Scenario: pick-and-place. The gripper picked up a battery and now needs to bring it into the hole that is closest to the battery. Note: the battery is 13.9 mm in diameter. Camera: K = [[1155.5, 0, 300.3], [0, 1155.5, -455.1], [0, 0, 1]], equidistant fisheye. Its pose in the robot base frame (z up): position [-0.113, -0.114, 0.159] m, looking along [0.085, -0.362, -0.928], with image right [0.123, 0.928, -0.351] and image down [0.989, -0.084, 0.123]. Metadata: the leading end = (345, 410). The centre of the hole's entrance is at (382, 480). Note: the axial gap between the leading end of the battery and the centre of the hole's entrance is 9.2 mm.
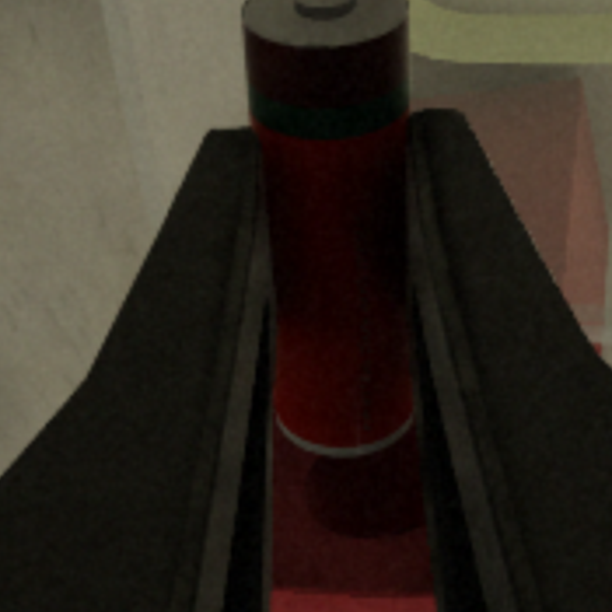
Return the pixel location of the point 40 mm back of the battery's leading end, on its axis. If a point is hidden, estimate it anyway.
(329, 97)
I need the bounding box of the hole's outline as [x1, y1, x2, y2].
[303, 425, 463, 538]
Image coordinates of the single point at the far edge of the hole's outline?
(364, 430)
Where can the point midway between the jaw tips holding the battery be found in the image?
(335, 157)
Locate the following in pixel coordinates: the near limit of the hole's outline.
(402, 534)
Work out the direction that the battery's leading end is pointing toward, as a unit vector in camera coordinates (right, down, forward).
[0.05, 1.00, 0.06]
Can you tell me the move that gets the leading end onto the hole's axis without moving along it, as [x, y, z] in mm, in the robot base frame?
[-0.3, 2.6, 2.0]
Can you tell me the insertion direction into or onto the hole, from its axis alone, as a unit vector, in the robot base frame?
[0.99, 0.13, 0.00]
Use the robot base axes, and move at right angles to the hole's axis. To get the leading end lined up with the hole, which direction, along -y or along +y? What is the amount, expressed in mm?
+y, 3 mm
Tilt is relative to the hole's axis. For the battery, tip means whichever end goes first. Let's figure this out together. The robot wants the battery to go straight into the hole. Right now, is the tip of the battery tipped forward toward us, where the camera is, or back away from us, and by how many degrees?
Back away from us, 3 degrees.
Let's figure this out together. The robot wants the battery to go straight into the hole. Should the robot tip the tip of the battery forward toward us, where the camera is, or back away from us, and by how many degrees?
Forward toward us, 3 degrees.
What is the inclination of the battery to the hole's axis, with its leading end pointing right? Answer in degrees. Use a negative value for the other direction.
-11
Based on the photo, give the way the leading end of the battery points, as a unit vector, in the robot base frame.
[1.00, -0.06, 0.05]
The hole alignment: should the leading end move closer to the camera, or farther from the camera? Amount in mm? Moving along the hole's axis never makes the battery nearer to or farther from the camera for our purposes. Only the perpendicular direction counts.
closer, 3 mm
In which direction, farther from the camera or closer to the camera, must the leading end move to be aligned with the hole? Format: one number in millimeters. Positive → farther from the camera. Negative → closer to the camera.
-3
